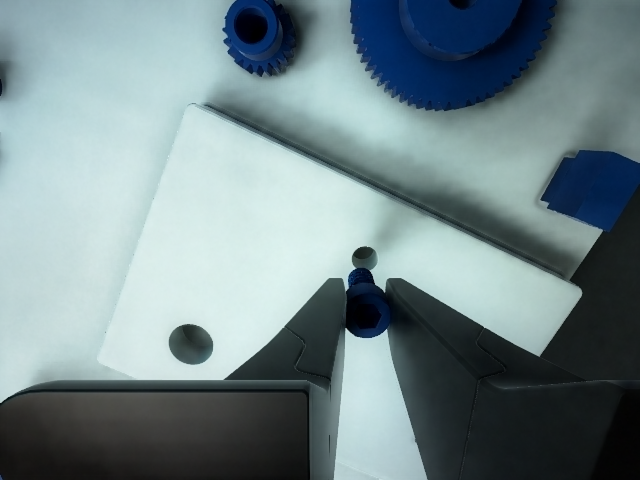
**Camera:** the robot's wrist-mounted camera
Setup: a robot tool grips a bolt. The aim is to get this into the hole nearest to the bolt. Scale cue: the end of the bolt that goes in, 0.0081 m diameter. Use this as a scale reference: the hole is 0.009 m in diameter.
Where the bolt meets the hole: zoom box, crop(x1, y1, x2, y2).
crop(300, 230, 400, 330)
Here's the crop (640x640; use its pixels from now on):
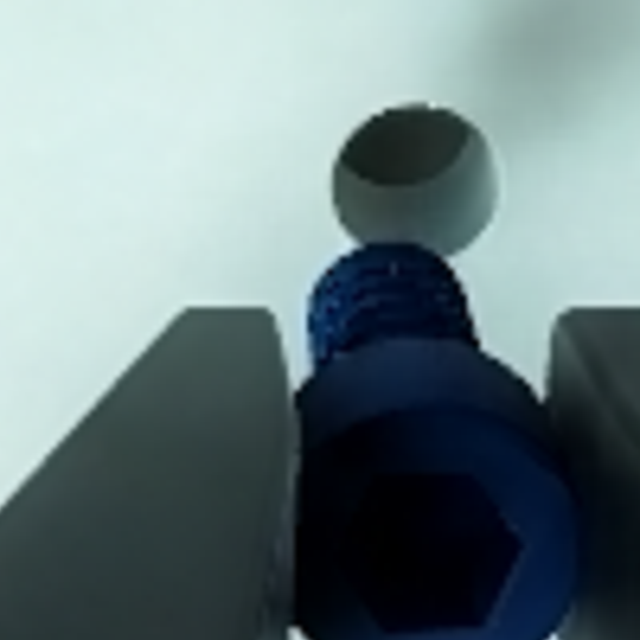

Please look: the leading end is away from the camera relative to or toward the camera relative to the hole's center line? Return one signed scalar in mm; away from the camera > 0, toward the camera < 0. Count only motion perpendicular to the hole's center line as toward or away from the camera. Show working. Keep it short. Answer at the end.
Leading end at (387, 312), hole at (416, 185)
Gap along the axis ≈ 11.5 mm
Pushed straight in, it lands at (372, 239)
Its miss has a component of 43.7 px away from the camera
Scale that way ≈ 17.37 px/mm
Offset = 43.7 / 17.37 = 2.5 mm
Final answer: 2.5

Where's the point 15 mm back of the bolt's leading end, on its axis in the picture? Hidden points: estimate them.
(406, 425)

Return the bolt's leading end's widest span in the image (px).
161

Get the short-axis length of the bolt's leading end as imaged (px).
150

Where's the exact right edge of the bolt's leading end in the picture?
(467, 295)

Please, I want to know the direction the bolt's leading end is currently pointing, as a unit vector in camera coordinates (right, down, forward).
[0.04, -0.24, 0.97]
